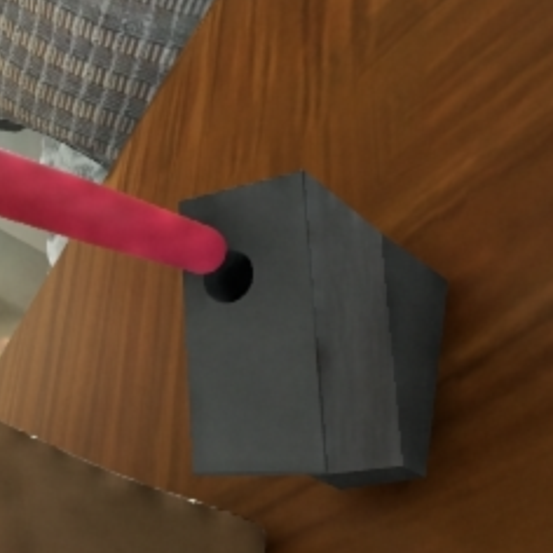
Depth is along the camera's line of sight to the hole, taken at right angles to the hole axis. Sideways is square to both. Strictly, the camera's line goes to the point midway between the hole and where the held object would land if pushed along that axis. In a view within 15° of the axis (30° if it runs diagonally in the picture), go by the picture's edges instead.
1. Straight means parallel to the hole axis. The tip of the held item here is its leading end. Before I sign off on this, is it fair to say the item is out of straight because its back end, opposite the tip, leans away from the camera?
Yes
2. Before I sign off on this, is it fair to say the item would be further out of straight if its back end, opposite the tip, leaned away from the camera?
Yes
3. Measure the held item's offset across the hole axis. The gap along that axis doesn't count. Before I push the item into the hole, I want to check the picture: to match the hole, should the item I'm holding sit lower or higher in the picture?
lower
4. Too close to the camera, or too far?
Too far.
